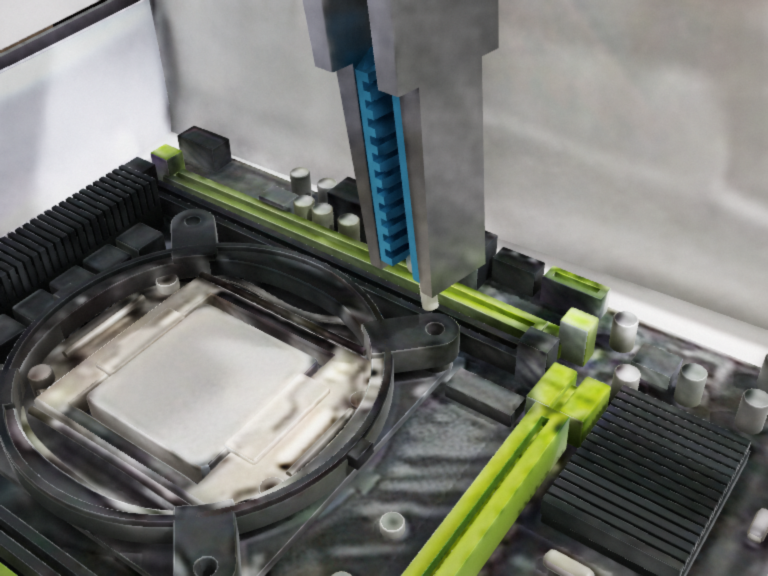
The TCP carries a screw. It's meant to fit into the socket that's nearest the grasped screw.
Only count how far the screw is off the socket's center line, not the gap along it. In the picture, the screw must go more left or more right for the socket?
More right
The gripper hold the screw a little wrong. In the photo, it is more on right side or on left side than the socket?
Left side
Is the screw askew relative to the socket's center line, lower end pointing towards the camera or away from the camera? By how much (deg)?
3 deg towards
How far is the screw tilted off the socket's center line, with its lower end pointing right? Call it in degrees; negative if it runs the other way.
6
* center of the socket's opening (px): [434, 328]
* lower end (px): [430, 306]
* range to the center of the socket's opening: 22.5 cm
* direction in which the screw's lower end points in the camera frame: [0.13, 0.80, 0.59]
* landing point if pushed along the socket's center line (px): [430, 325]
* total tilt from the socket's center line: 7 deg
